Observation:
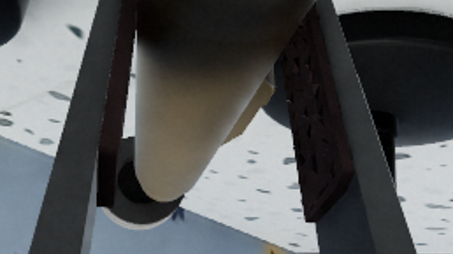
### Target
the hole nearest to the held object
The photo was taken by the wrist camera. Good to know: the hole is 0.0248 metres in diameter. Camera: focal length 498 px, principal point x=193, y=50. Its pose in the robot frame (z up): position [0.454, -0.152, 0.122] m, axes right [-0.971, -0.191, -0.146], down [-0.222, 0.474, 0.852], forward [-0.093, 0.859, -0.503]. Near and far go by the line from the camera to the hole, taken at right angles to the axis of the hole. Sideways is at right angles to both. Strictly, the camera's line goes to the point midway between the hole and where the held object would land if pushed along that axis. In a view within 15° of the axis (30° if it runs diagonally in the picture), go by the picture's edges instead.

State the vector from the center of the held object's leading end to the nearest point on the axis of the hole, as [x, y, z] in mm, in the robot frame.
[9.1, 0.0, -1.2]

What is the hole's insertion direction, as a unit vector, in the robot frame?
[0.00, 1.00, 0.00]

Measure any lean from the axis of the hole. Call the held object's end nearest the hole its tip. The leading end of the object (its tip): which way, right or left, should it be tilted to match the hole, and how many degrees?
Left, 3°

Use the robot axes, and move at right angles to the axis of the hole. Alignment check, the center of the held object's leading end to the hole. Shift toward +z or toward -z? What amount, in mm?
-z, 1.2 mm

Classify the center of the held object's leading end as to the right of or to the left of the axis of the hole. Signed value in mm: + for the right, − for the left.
9.2

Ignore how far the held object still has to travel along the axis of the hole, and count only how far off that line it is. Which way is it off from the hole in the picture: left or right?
Right
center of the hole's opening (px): x=142, y=177
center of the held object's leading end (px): x=163, y=178
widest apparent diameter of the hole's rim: 51 px
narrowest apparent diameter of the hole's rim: 50 px
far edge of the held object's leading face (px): x=173, y=156
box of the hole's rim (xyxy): [117, 153, 167, 203]
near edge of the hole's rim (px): x=131, y=201
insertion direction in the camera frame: [-0.19, 0.47, 0.86]

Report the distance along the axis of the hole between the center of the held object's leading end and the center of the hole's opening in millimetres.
Can't tell exactly at this size: roughly 0 to 24 mm. A closer look would settle it.
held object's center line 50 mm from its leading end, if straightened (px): x=182, y=144
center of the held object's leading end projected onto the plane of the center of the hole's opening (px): x=160, y=184
